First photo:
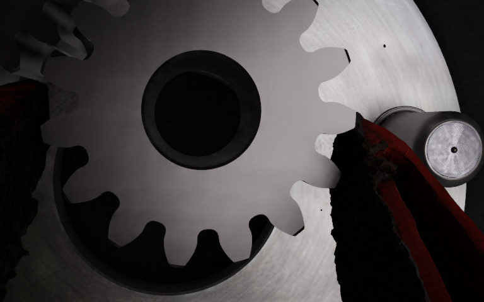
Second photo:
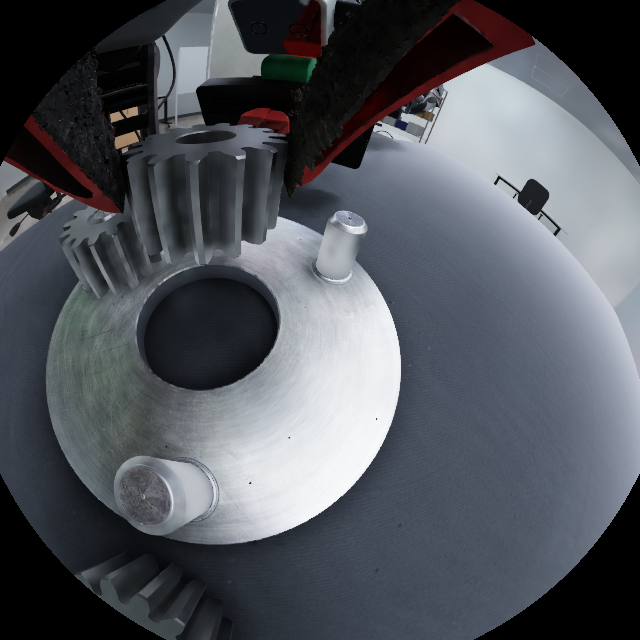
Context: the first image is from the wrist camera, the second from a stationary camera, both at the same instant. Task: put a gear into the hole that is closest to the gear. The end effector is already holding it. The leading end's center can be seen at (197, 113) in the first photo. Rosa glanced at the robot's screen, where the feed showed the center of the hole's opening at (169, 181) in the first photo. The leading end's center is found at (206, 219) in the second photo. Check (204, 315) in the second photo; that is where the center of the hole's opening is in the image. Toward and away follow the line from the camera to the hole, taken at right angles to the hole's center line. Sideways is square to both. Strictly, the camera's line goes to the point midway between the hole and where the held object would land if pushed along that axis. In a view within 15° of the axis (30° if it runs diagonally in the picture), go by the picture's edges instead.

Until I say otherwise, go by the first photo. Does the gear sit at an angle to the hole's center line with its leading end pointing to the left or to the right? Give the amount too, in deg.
Left, 1°
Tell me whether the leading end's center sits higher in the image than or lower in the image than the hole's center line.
Higher
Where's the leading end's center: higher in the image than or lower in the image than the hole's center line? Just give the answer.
Higher
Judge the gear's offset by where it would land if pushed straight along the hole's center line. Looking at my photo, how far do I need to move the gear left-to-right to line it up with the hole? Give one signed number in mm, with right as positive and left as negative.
-6 mm
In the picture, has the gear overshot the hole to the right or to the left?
It has overshot to the right.
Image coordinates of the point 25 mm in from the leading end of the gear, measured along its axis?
(201, 110)
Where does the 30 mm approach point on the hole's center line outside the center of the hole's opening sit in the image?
(161, 199)
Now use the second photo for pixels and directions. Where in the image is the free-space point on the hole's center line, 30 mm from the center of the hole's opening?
(187, 243)
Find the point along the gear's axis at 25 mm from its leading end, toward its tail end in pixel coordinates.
(205, 137)
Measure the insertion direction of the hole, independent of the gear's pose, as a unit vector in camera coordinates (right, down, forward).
[-0.21, 0.57, 0.79]
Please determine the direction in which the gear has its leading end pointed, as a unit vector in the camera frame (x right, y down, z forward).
[-0.22, 0.58, 0.79]
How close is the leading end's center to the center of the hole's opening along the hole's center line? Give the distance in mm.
27 mm
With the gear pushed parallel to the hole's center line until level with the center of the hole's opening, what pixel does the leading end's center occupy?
(214, 281)
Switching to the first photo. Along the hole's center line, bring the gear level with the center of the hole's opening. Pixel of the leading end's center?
(197, 115)
